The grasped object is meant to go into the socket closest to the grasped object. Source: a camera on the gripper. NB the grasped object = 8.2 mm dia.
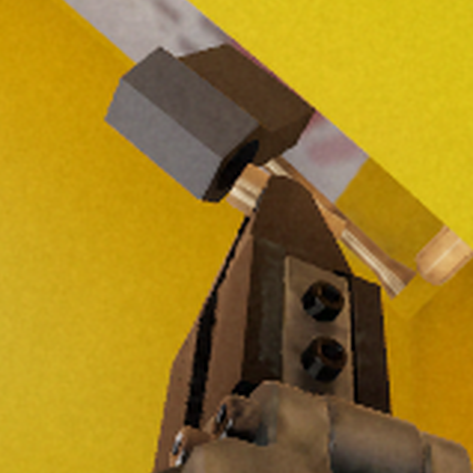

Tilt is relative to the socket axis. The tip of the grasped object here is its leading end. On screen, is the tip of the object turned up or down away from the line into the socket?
down
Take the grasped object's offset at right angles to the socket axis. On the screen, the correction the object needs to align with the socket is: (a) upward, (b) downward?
(a) upward
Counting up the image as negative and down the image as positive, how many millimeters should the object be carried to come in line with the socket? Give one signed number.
-2 mm
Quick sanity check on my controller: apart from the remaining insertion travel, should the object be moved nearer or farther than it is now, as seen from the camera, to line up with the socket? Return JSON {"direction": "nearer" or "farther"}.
{"direction": "farther"}
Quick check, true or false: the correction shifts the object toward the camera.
False
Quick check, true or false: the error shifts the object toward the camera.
True
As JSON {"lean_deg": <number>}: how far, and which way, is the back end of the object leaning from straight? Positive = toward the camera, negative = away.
{"lean_deg": -12}
